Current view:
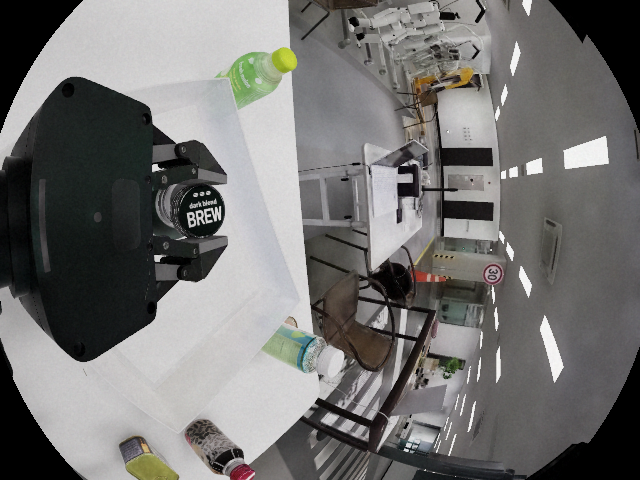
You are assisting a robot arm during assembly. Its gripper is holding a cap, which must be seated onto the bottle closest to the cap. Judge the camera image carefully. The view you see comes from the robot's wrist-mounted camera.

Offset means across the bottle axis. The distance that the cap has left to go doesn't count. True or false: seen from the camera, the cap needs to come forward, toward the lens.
False
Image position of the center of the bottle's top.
[190, 201]
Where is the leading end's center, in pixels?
[193, 211]
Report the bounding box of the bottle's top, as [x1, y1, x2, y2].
[170, 179, 208, 222]
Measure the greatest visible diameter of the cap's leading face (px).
52
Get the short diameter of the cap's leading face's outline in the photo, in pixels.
46
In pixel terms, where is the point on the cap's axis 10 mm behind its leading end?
[198, 211]
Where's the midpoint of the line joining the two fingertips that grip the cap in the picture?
[211, 210]
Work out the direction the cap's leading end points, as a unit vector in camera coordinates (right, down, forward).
[-0.81, -0.08, 0.58]
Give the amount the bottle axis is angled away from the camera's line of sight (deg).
23
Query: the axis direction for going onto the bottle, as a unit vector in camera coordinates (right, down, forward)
[-0.82, -0.07, 0.57]
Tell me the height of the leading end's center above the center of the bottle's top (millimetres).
9.7
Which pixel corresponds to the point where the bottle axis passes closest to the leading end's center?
[195, 200]
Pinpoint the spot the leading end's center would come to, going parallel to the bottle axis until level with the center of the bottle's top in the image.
[188, 211]
